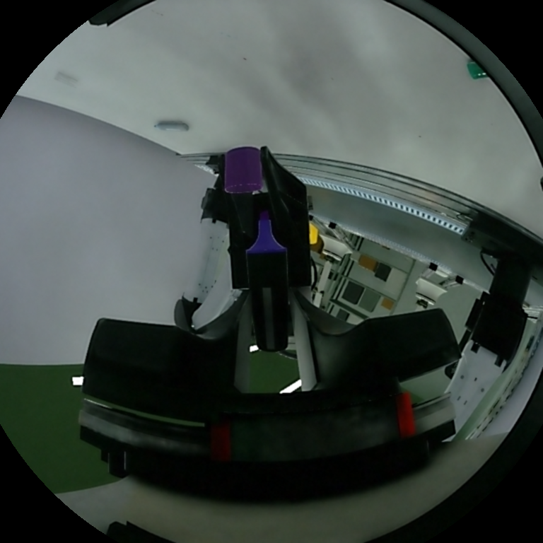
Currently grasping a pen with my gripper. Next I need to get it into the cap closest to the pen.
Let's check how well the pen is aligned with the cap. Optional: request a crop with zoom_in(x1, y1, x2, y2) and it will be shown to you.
zoom_in(200, 160, 330, 290)
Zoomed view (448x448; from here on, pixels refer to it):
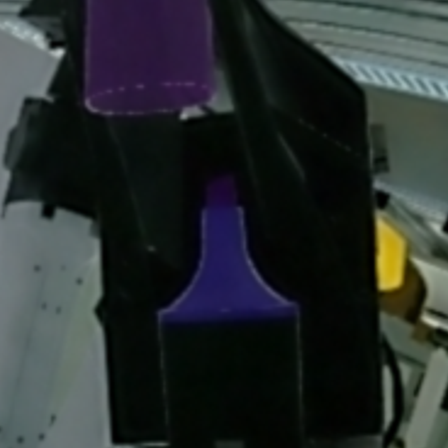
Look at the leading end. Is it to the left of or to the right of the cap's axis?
Right
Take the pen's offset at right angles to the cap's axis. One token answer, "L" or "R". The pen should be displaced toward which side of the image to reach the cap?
L
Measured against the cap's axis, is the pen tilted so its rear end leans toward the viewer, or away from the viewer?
Away
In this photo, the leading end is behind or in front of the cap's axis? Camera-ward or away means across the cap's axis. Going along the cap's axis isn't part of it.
In front
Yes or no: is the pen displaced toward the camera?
Yes
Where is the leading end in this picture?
[220, 174]
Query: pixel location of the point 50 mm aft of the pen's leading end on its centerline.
[235, 426]
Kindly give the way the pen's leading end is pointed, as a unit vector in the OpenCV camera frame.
[-0.05, -0.98, -0.17]
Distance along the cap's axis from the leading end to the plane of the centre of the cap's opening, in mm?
17.9 mm
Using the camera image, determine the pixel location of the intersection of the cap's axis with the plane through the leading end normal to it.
[152, 182]
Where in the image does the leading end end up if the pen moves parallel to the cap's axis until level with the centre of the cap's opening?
[216, 90]
